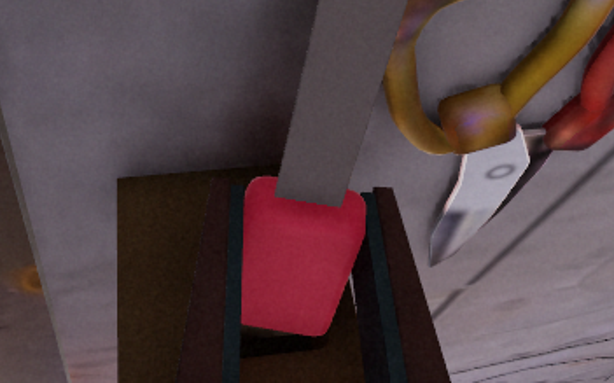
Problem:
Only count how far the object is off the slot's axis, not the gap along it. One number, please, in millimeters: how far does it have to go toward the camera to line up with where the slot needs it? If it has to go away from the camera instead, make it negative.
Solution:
+3.8 mm
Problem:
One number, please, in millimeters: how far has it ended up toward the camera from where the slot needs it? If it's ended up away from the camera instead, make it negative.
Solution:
-3.8 mm
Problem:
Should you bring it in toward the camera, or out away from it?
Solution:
In toward the camera
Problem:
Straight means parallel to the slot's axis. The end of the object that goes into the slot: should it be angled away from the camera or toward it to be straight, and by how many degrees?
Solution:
Away from the camera, 7°
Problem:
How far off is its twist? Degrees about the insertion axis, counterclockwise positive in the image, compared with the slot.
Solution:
-15
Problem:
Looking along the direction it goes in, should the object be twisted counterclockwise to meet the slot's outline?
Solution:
Yes.
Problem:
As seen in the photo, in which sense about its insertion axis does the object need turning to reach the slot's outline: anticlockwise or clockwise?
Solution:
anticlockwise
